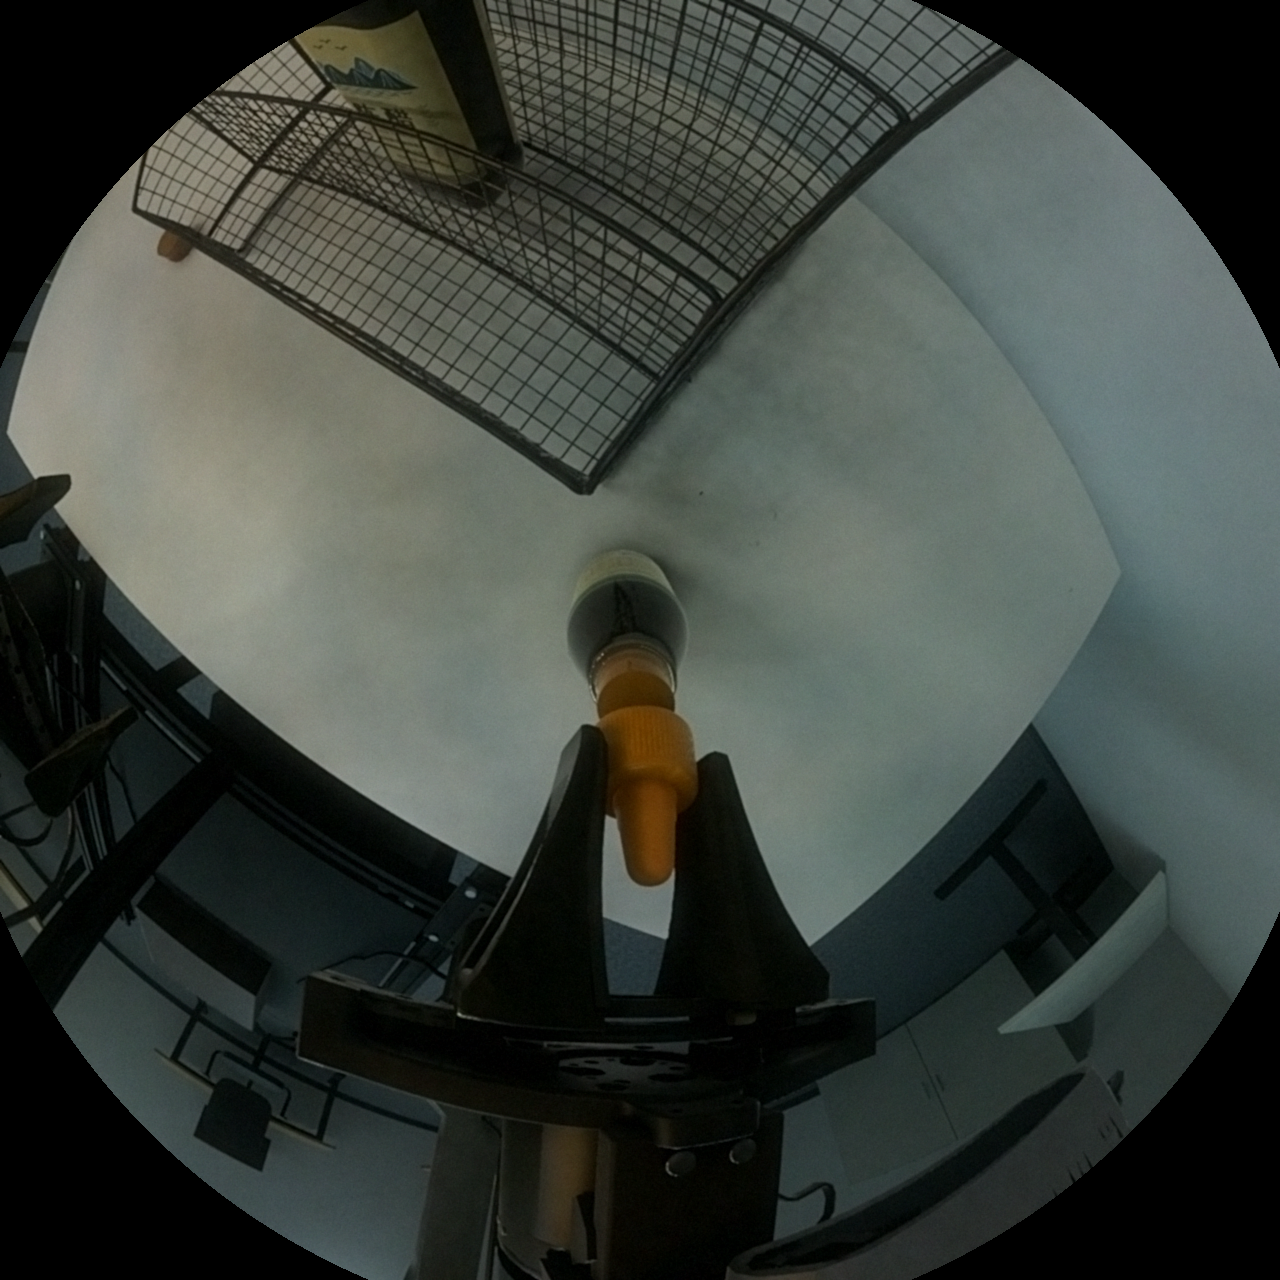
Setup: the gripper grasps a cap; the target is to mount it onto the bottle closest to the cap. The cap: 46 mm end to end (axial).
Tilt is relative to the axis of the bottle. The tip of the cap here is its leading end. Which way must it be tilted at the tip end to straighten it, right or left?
left

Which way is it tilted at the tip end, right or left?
right

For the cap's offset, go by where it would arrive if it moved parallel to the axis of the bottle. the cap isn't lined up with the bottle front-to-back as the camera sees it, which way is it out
back, away from the camera

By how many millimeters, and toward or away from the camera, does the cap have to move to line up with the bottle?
5 mm toward the camera.

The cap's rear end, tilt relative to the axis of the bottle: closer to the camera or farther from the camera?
farther

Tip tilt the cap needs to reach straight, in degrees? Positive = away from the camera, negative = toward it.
+18°

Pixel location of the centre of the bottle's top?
[636, 707]

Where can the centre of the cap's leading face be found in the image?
[640, 741]

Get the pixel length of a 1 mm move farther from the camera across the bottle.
2.8

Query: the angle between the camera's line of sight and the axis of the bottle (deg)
28

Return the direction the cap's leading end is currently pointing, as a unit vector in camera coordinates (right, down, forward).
[-0.06, -0.61, 0.79]

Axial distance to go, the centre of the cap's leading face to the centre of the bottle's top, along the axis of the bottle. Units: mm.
14 mm

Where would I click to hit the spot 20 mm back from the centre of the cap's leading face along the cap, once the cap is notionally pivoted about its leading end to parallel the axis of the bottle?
[645, 780]
